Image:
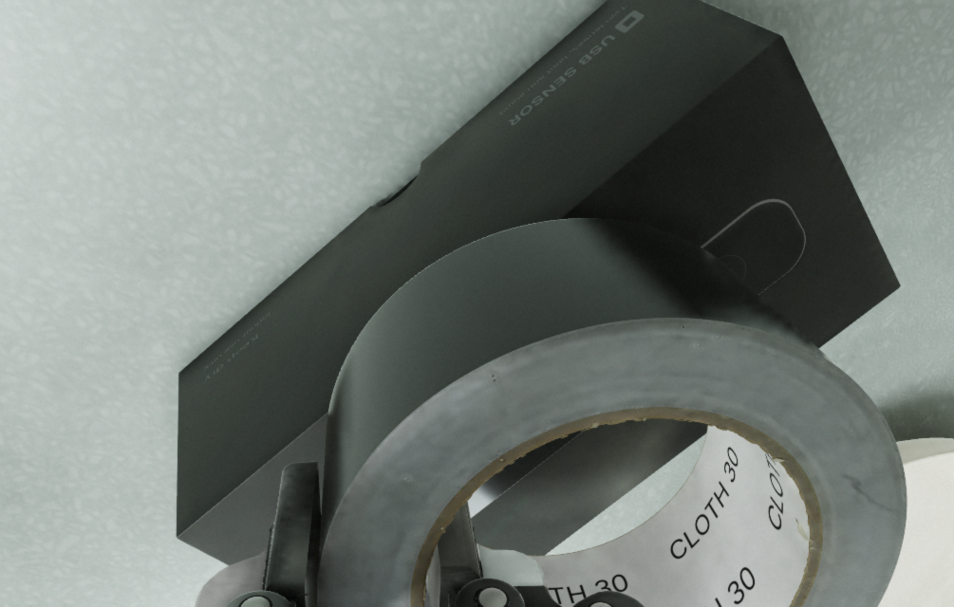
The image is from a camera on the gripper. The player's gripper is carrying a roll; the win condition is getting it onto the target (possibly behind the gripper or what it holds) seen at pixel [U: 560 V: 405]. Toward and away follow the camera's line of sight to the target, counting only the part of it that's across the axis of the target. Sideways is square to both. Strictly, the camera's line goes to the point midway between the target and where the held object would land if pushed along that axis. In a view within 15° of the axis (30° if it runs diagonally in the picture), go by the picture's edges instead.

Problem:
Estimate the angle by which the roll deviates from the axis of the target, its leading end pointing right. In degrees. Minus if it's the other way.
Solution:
5

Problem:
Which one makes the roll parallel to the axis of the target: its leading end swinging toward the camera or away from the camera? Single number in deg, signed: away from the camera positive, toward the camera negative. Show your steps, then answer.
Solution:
If it were straight, the roll would be seen about 47° from end-on
It's seen about 37° from end-on
Its tail end leans 47 - 37 = 10° toward the camera, so its leading end points away from the camera
Answer: -10

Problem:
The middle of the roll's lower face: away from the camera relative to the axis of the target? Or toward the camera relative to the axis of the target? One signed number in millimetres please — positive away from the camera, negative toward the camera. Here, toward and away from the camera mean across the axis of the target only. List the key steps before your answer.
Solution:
Leading end at [561, 437], target at [560, 405]
Gap along the axis ≈ 25.9 mm
Pushed straight on, it lands at [526, 376]
Its miss has a component of 42.1 px toward the camera
Scale that way ≈ 2.58 px/mm
Offset = 42.1 / 2.58 = 16.3 mm
Answer: -16.3

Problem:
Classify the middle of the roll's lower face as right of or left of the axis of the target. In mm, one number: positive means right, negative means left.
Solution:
-4.2
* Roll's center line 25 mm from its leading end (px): [586, 501]
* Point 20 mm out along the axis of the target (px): [588, 451]
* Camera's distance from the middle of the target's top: 23.7 cm
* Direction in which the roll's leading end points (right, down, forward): [-0.13, -0.43, 0.90]
